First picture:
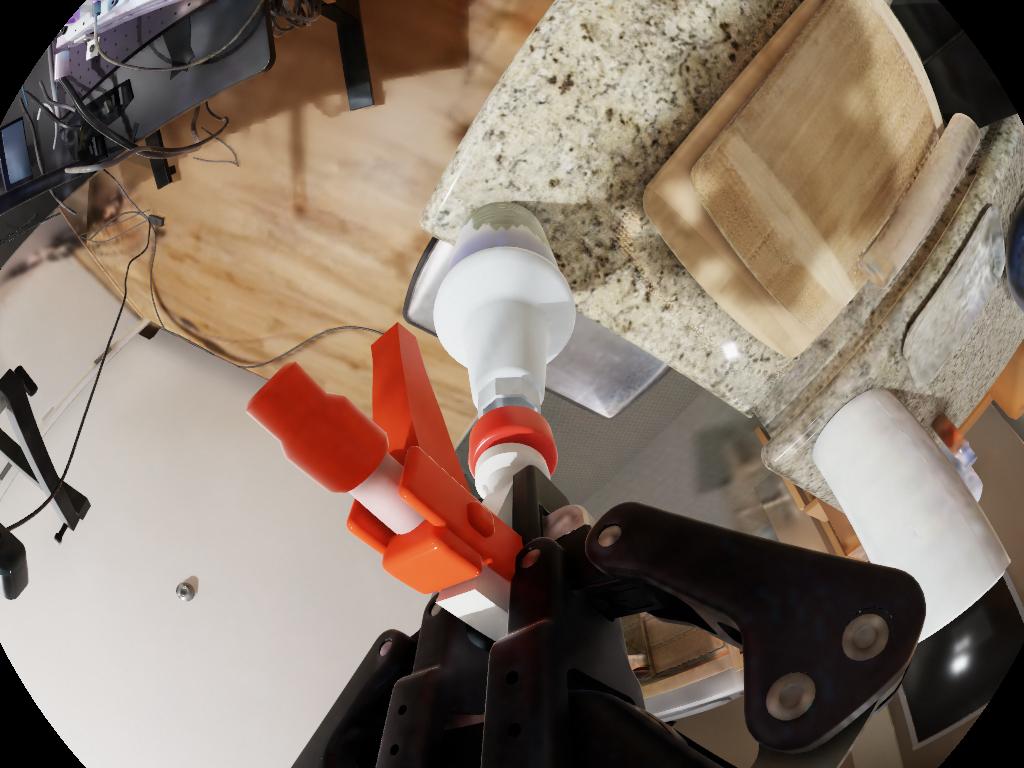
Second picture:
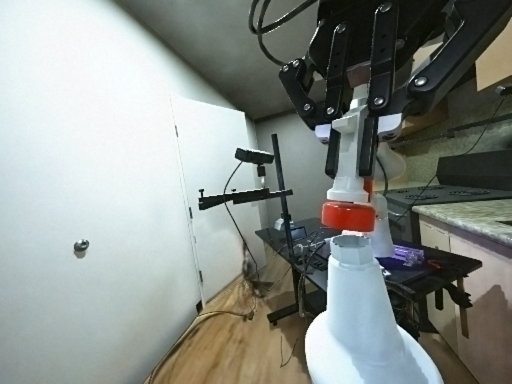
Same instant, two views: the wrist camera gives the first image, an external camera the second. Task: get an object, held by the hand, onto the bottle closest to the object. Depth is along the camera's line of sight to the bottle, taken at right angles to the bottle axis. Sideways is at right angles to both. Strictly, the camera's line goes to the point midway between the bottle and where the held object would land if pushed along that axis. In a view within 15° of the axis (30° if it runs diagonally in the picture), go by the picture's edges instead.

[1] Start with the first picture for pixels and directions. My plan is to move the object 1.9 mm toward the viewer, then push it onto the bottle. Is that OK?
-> No. Swing the object's rear end 2° to the left and 11° away from the viewer, pivoting on its leading end. Then make that move, and slide it straight on.
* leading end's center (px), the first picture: [511, 441]
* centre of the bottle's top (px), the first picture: [509, 418]
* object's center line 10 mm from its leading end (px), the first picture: [513, 456]
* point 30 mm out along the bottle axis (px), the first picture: [512, 474]
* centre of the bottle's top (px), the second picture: [350, 240]
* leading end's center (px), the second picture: [346, 225]
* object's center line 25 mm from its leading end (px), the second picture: [349, 190]
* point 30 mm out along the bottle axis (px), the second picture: [345, 199]
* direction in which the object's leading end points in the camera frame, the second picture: [-0.06, 1.00, 0.05]
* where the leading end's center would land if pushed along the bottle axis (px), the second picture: [348, 241]
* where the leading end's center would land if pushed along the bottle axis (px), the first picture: [510, 421]
